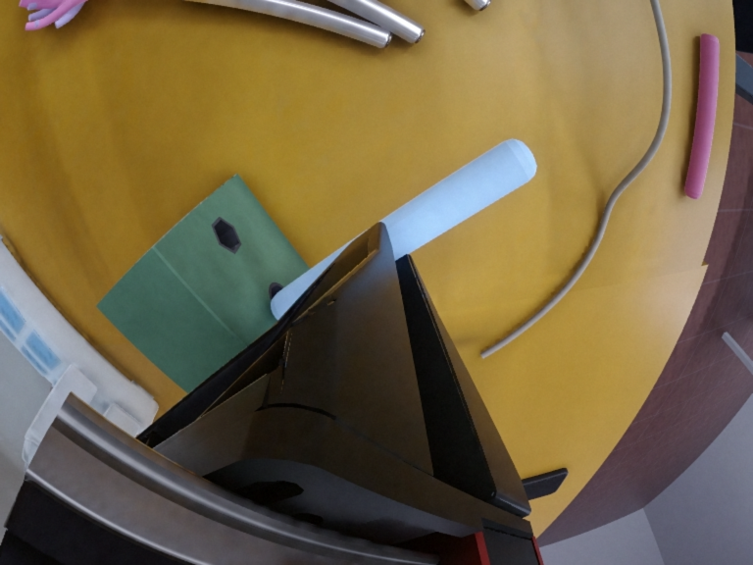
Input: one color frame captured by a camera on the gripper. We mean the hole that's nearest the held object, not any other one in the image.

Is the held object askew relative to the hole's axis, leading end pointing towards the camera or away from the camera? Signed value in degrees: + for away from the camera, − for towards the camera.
9
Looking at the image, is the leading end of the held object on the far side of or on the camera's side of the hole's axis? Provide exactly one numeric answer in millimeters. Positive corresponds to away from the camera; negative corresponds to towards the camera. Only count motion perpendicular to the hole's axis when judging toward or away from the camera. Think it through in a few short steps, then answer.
Leading end at (281, 311), hole at (282, 301)
Gap along the axis ≈ 2.4 mm
Pushed straight in, it lands at (276, 313)
Its miss has a component of 11.0 px towards the camera
Scale that way ≈ 1.26 px/mm
Offset = 11.0 / 1.26 = 8.7 mm
So: -8.7
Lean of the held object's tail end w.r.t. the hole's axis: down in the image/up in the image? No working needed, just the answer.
up
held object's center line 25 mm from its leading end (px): (327, 280)
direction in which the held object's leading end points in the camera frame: [-0.78, 0.47, 0.41]
